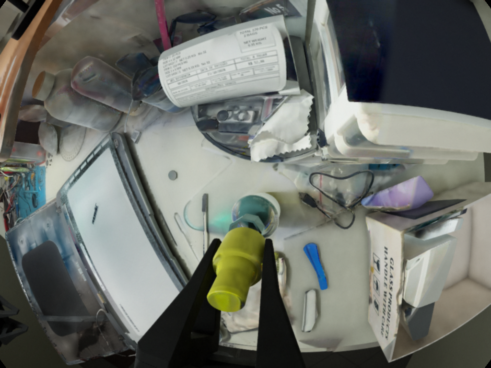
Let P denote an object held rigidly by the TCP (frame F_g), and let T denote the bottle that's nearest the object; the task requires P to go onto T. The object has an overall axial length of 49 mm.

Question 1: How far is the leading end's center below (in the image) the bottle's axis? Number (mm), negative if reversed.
4.8
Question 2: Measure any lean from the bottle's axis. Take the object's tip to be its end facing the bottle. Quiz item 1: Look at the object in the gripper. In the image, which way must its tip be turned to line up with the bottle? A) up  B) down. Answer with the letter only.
B
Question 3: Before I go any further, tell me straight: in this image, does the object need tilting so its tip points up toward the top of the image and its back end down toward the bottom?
No
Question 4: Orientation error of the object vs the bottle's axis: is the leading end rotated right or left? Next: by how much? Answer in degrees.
0 degrees
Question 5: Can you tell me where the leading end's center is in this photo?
x=245, y=246
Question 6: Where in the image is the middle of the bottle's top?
x=244, y=235
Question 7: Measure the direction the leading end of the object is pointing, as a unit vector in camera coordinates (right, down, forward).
[0.18, -0.26, 0.95]
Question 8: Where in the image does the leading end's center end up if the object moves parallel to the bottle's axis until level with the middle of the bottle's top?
x=248, y=242
